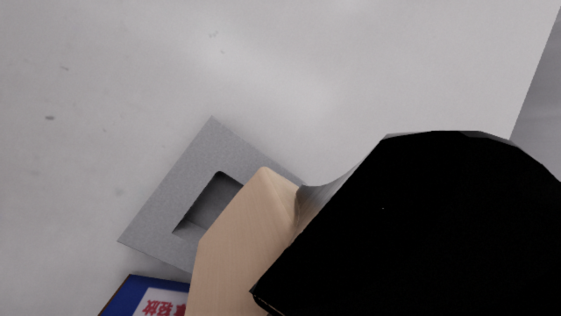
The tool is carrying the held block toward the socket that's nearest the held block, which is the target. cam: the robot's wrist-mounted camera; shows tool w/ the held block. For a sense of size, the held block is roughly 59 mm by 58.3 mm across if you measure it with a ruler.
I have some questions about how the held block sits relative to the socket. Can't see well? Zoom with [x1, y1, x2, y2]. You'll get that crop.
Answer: [100, 16, 400, 316]
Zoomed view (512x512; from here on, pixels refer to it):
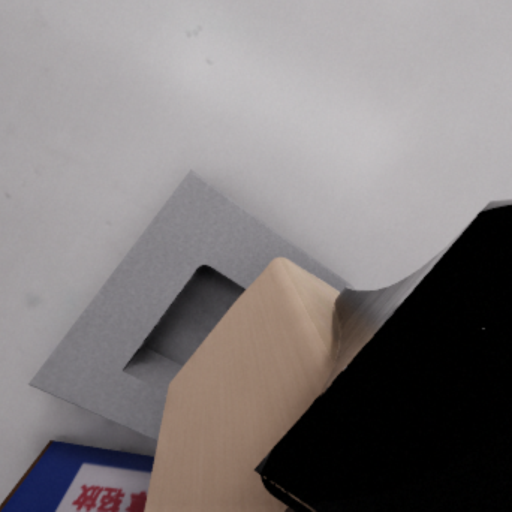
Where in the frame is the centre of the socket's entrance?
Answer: [218, 347]
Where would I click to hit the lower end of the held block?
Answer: [287, 350]
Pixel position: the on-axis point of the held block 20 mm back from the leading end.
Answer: [302, 395]
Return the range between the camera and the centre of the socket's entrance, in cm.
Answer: 14.8 cm
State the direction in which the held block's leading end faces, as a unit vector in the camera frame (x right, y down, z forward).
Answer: [-0.30, -0.34, 0.89]
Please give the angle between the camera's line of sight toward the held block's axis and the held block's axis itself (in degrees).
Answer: 43°
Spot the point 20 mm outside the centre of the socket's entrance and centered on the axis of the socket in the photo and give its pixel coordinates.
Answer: [214, 369]
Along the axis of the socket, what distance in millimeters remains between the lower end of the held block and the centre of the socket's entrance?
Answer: 35.2 mm
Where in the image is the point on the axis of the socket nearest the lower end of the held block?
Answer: [210, 392]
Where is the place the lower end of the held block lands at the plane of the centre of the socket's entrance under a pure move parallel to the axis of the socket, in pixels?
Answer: [276, 317]
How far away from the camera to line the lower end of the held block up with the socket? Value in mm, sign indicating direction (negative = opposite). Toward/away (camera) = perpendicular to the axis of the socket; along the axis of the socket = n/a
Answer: 11.7
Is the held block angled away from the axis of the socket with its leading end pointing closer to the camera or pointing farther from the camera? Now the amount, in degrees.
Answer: Closer, 15°
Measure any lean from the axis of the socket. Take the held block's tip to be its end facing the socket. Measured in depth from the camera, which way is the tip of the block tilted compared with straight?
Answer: Toward the camera
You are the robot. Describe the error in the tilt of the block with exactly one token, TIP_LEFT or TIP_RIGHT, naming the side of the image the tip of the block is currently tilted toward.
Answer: TIP_LEFT
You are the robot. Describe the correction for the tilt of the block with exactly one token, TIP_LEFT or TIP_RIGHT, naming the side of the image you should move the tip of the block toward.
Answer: TIP_RIGHT
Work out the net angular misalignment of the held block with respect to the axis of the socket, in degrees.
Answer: 15°
